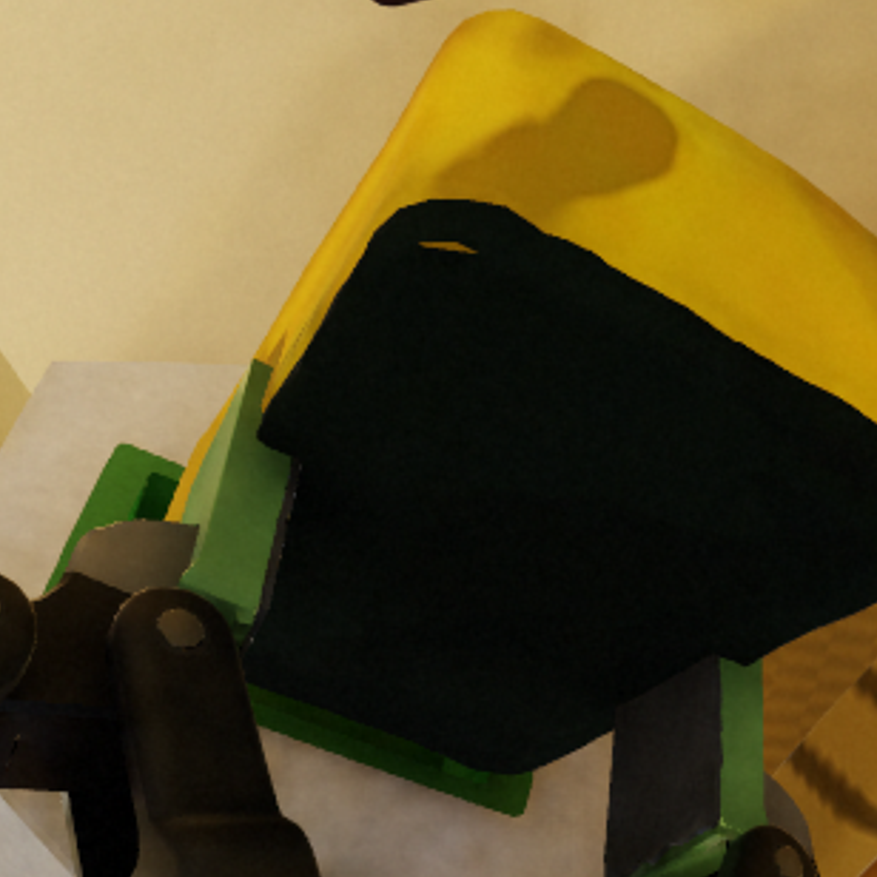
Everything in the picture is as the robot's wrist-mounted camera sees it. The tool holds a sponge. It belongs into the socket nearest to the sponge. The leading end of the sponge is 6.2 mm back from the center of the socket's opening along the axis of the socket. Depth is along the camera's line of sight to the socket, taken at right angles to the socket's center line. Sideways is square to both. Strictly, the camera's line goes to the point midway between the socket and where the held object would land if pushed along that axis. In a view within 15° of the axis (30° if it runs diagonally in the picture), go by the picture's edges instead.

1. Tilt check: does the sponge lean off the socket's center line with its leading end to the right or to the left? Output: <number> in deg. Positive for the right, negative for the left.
-6

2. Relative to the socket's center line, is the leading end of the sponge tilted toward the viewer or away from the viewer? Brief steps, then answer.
Leading end at [349, 622]
50 mm back along its center line: [487, 494]
If it were straight, that would be at [479, 433]
The difference has a component of 40.1 px toward the viewer
At about 4.53 px/mm, that's 40.1 / 4.53 = 8.9 mm
Its rear end leans asin(8.9 / 50) = 10° that way, so its leading end points away from the viewer
=> away

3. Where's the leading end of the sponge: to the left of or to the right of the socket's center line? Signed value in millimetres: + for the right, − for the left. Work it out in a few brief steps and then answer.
Leading end at [349, 622], socket at [313, 625]
Gap along the axis ≈ 6.2 mm
Pushed straight in, it lands at [336, 640]
Its miss has a component of 27.2 px to the right
Scale that way ≈ 5.64 px/mm
Offset = 27.2 / 5.64 = 4.8 mm
=> +4.8
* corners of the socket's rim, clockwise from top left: [147, 468], [511, 618], [492, 789], [77, 633]
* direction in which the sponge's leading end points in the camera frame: [-0.46, 0.34, 0.82]
